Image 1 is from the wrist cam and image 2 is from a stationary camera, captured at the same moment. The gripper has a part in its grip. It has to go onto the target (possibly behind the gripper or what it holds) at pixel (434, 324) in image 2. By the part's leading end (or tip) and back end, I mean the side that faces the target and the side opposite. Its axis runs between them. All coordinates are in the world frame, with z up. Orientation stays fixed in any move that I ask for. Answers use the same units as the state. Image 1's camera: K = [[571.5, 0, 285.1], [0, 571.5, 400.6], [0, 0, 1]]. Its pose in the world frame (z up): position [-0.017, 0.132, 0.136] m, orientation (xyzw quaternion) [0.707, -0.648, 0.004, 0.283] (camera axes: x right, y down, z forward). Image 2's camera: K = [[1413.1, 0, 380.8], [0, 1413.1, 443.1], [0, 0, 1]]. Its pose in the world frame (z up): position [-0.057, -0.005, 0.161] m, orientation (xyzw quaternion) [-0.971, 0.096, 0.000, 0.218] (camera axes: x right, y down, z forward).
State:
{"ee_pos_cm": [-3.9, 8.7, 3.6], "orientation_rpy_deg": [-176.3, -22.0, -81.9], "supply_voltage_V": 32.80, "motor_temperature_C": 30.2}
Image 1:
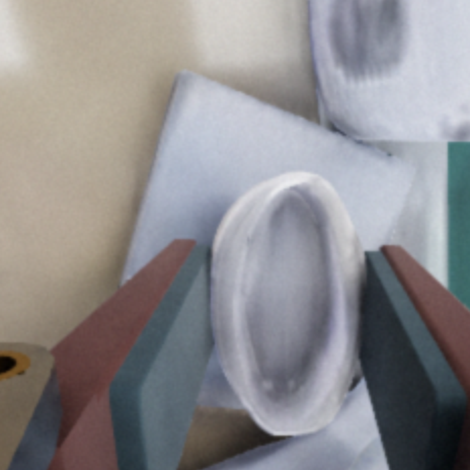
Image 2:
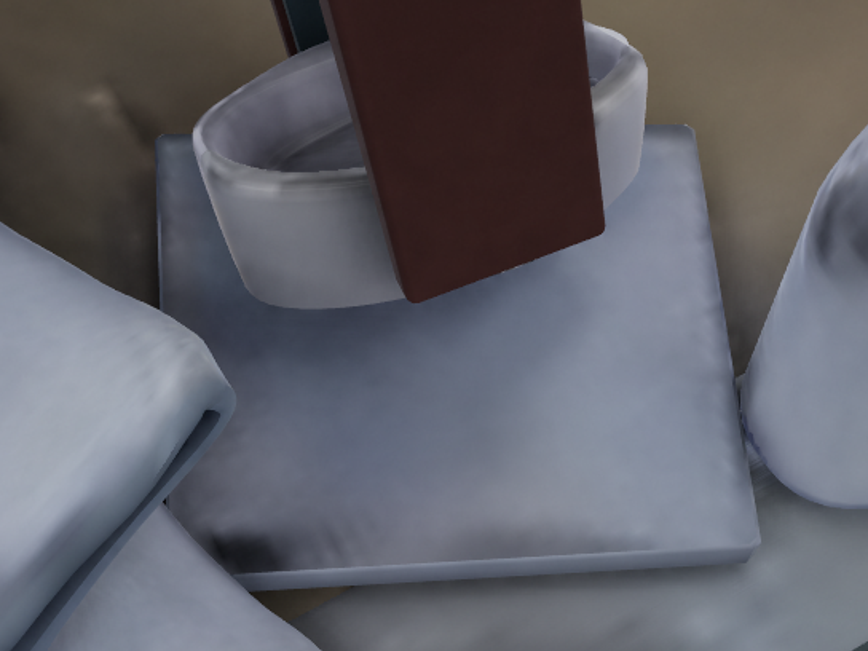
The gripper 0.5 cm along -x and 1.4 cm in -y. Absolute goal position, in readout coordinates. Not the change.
[-4.4, 7.3, 3.6]
